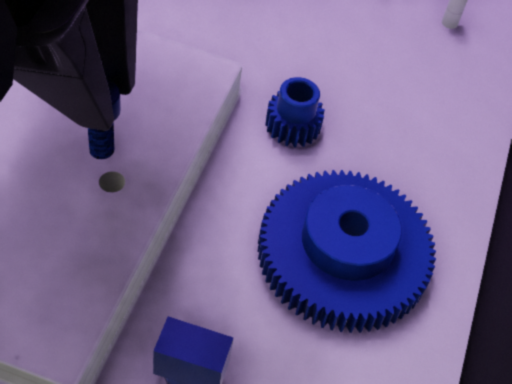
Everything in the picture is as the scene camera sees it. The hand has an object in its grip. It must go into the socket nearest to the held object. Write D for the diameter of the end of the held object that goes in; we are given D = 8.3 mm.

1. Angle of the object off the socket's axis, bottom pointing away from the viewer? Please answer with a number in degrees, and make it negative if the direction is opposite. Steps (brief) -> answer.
Bottom at (102,150)
10 mm back along its center line: (101,131)
If it were straight, that would be at (100,131)
The difference has a component of 0.1 px toward the viewer
At about 2.35 px/mm, that's 0.1 / 2.35 = 0.0 mm
Its tail end leans asin(0.0 / 10) = 0° that way
So: 0
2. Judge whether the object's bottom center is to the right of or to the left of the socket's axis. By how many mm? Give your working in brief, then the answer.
Bottom at (102,150), socket at (112,181)
Gap along the axis ≈ 17.4 mm
Pushed straight in, it lands at (104,181)
Its miss has a component of 8.0 px to the left
Scale that way ≈ 2.89 px/mm
Offset = 8.0 / 2.89 = 2.8 mm
So: left, 2.8 mm
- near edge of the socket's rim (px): (112,192)
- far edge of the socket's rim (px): (111,171)
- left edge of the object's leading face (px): (89,151)
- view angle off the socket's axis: 37°
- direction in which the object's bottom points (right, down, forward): [-0.11, 0.59, 0.80]
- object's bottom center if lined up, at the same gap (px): (110,150)
